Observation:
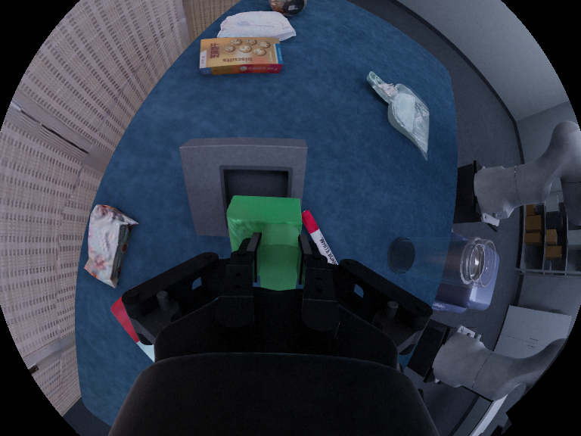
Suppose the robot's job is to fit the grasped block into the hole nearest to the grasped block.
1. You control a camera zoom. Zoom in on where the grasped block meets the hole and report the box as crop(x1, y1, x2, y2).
crop(170, 120, 350, 300)
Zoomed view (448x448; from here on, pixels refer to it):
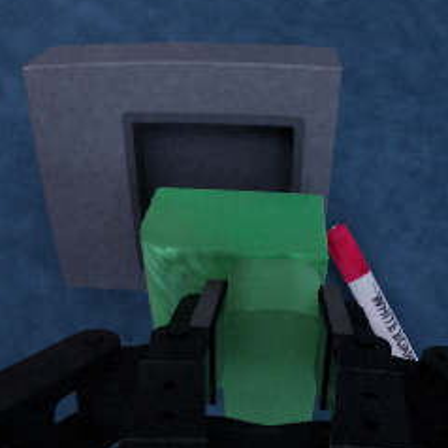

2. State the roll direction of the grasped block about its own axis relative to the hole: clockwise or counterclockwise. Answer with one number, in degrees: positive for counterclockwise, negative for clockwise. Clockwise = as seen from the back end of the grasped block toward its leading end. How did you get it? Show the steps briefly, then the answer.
Across its leading end, its midline runs from [163, 257] to [315, 265]
Matched to the hole, that would run from [163, 257] to [315, 265]
So it's rolled about 0°
=> 0

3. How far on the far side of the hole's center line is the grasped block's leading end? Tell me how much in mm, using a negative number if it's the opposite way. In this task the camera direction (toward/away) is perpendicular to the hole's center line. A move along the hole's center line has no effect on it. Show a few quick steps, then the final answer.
Leading end at [238, 261], hole at [213, 200]
Gap along the axis ≈ 21.8 mm
Pushed straight in, it lands at [242, 230]
Its miss has a component of 24.8 px farther from the camera
Scale that way ≈ 2.03 px/mm
Offset = 24.8 / 2.03 = 12.2 mm
=> 12.2

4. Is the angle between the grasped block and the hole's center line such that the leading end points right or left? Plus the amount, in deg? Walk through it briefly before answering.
Leading end at [238, 261]
50 mm back along its center line: [226, 358]
If it were straight, that would be at [228, 358]
The difference has a component of 1.9 px left
At about 3.17 px/mm, that's 1.9 / 3.17 = 0.6 mm
Its back end leans asin(0.6 / 50) = 1° that way, so its leading end points right
=> right, 1 deg
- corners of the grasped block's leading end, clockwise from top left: [156, 185], [323, 193], [309, 324], [170, 317]
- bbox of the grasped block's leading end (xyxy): [156, 185, 323, 324]
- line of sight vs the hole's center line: 31 deg
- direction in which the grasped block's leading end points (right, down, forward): [-0.01, -0.58, 0.81]
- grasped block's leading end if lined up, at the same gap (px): [206, 230]
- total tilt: 1 deg
